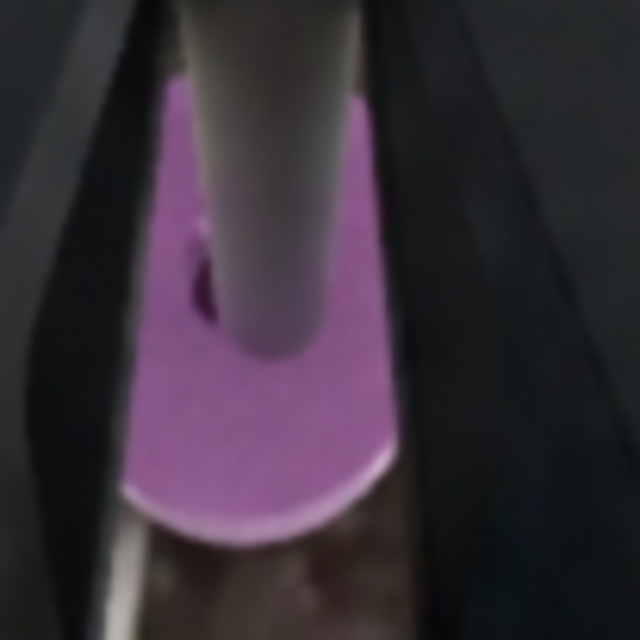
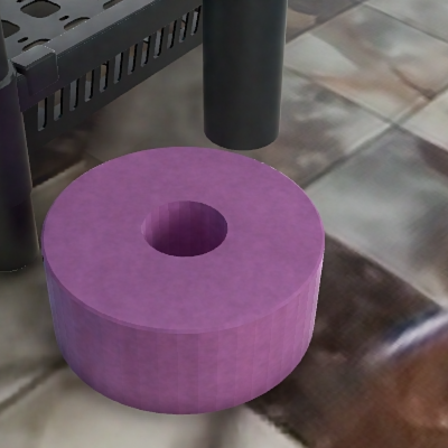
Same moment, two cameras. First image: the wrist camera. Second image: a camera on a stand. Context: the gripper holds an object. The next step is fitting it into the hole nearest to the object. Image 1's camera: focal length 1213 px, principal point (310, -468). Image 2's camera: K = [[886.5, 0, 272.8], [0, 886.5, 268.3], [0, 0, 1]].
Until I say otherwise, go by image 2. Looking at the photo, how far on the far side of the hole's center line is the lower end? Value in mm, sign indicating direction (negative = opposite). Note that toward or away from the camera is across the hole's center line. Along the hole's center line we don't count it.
-3.5

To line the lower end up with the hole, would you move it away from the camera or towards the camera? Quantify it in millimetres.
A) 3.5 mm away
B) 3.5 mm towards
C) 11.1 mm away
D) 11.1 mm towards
A

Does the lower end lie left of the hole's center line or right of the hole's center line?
Right

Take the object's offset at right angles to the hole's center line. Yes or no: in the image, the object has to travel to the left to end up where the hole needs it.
Yes
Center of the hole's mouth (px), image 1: (245, 263)
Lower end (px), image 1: (273, 294)
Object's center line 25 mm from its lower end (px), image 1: (272, 242)
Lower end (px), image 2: (241, 128)
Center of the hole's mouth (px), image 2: (185, 227)
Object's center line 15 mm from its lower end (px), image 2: (243, 70)
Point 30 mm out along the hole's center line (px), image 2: (184, 131)
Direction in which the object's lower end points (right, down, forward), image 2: [-0.05, 0.73, 0.68]
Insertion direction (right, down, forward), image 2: [-0.06, 0.72, 0.69]
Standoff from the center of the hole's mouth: 33.6 mm
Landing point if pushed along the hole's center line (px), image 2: (236, 237)
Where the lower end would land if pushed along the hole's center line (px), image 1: (273, 346)
